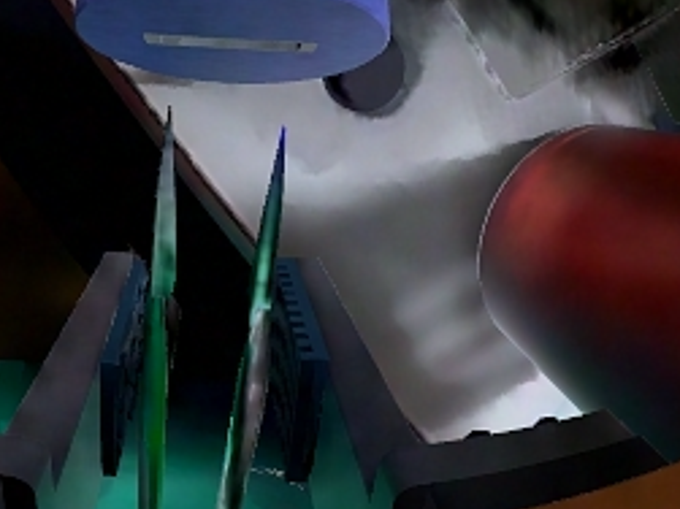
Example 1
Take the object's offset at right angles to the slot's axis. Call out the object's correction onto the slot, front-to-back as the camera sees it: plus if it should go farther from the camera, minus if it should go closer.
-8 mm

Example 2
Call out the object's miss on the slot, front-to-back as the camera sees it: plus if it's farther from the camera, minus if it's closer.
+8 mm
